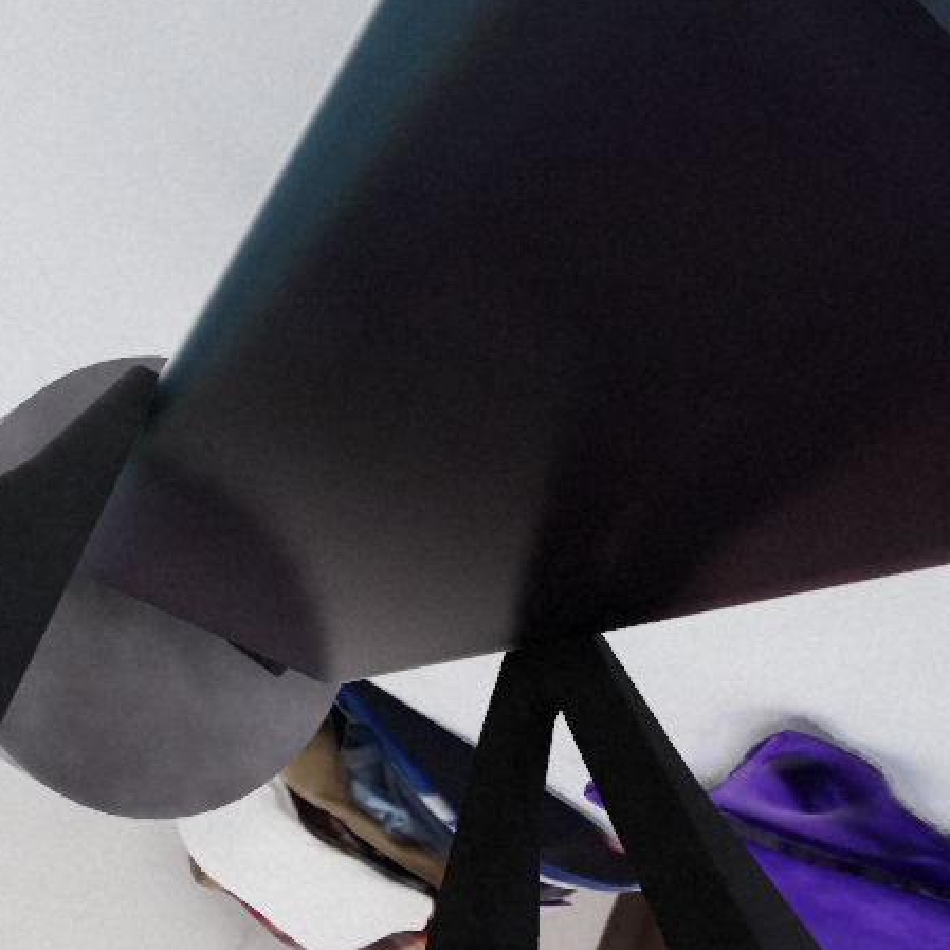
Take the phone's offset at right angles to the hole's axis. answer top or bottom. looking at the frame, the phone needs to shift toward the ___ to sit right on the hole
top
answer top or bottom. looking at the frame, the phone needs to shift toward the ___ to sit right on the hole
top
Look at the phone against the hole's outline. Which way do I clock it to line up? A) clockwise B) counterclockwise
A
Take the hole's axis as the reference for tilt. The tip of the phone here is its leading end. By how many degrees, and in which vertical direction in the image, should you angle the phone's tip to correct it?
10.7° up
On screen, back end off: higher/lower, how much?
Higher, 10.7°
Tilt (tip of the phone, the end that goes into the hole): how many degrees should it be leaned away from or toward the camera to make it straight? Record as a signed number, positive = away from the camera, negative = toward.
-11.1°
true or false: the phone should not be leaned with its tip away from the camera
true
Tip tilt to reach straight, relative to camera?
11.1° toward the camera.
